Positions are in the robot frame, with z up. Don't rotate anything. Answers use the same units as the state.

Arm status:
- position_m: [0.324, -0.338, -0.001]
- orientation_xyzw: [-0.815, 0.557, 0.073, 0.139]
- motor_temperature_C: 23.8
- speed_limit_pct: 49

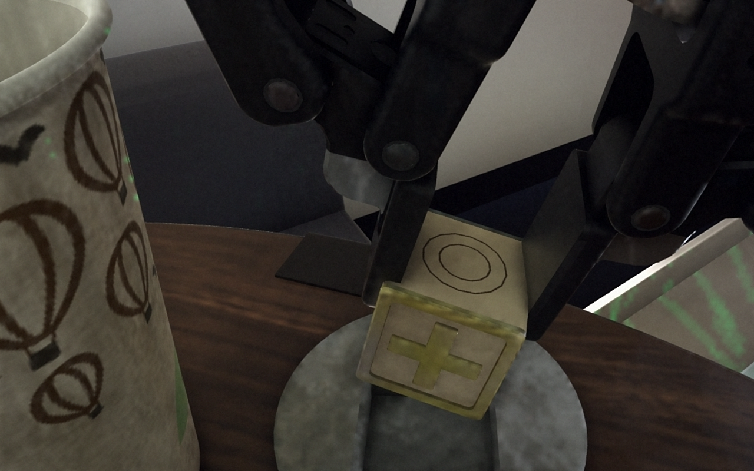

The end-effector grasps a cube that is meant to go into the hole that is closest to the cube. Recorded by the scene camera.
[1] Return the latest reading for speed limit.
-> 49%
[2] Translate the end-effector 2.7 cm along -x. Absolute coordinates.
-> [0.297, -0.338, -0.001]
